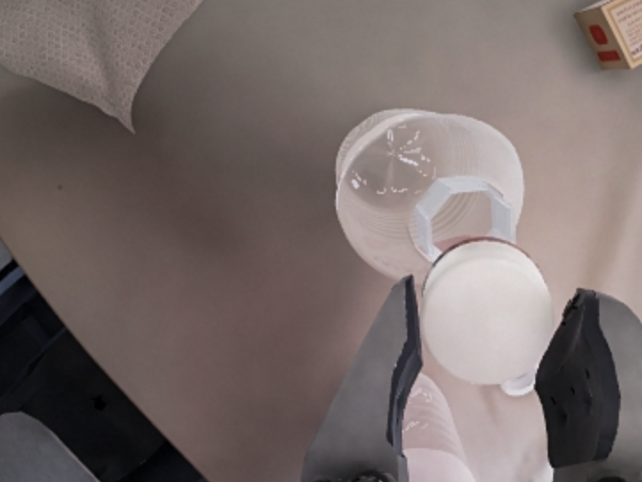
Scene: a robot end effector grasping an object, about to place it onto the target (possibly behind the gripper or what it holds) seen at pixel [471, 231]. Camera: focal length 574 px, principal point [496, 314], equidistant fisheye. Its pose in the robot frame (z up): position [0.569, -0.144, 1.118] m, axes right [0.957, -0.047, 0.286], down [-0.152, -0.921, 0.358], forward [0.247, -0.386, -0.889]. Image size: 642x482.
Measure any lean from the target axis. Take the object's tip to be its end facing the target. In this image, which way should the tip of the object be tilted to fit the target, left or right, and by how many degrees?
Left, 14.2 degrees
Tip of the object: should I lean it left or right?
Left.
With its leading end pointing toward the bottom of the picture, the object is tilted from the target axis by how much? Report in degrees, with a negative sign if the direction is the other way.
6.2
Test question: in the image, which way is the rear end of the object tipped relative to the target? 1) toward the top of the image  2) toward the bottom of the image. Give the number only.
1
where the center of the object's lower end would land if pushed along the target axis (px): [474, 286]
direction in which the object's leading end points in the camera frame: [-0.04, -0.27, 0.96]
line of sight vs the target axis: 19.5°
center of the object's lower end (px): [484, 299]
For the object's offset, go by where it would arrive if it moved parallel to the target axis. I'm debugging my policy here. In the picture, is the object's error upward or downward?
Downward
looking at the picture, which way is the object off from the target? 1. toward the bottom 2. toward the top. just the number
1
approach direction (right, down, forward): [-0.29, -0.36, 0.89]
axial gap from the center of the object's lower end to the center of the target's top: 1.03 cm
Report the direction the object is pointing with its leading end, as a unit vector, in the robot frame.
[0.24, -0.12, -0.96]
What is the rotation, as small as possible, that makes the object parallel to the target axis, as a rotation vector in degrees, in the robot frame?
[7, 14, 0]
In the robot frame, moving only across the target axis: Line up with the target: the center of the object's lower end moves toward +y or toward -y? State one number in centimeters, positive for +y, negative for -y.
1.56
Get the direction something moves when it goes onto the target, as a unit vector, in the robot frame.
[0.00, 0.00, -1.00]
